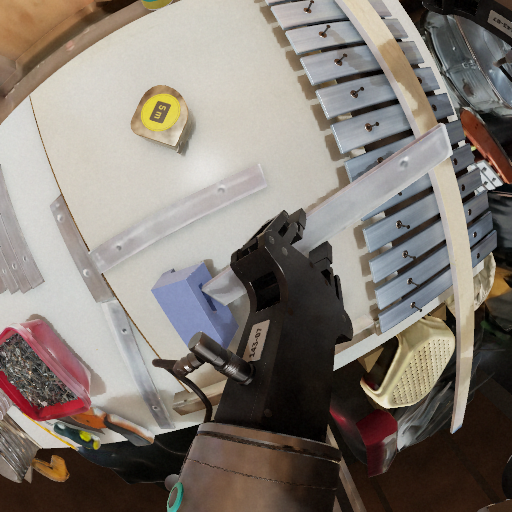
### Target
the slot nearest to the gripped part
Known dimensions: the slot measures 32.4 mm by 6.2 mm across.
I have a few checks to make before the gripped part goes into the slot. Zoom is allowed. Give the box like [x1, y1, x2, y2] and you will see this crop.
[160, 260, 260, 360]
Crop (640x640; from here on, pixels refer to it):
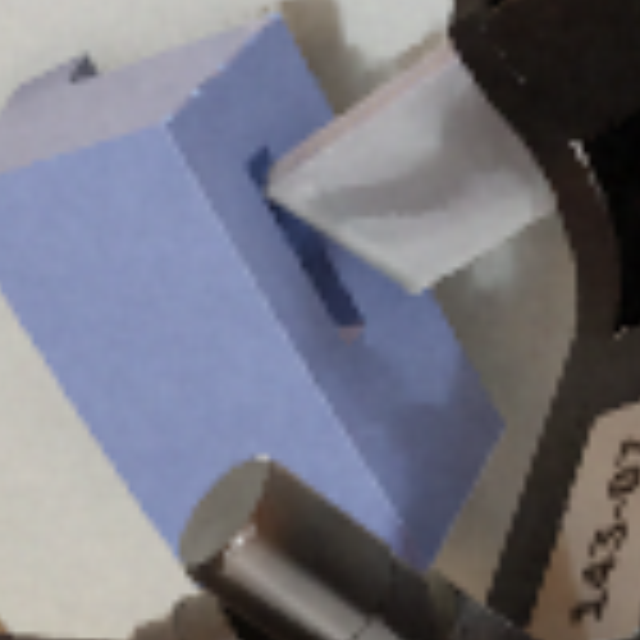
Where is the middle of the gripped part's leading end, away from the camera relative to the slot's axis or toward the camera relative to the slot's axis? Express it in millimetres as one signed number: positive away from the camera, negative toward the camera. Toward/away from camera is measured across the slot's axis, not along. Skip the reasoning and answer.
3.8
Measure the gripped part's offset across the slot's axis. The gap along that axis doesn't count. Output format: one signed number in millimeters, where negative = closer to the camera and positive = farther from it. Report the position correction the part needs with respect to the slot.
-3.8
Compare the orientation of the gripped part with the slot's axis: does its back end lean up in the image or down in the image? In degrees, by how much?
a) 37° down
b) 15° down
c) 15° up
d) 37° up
c
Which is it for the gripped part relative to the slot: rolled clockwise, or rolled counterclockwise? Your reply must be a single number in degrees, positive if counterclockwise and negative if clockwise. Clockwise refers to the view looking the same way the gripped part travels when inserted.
25
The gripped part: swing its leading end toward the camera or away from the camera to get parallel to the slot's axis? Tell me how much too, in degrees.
Toward, 2°
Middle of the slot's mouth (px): x=306, y=247
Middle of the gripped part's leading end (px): x=340, y=235
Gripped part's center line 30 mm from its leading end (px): x=485, y=141
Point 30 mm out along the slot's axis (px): x=475, y=206
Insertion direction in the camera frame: [-0.87, 0.28, 0.42]
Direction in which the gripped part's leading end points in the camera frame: [-0.75, 0.51, 0.41]
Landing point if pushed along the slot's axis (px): x=320, y=240
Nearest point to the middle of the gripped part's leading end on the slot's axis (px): x=326, y=242
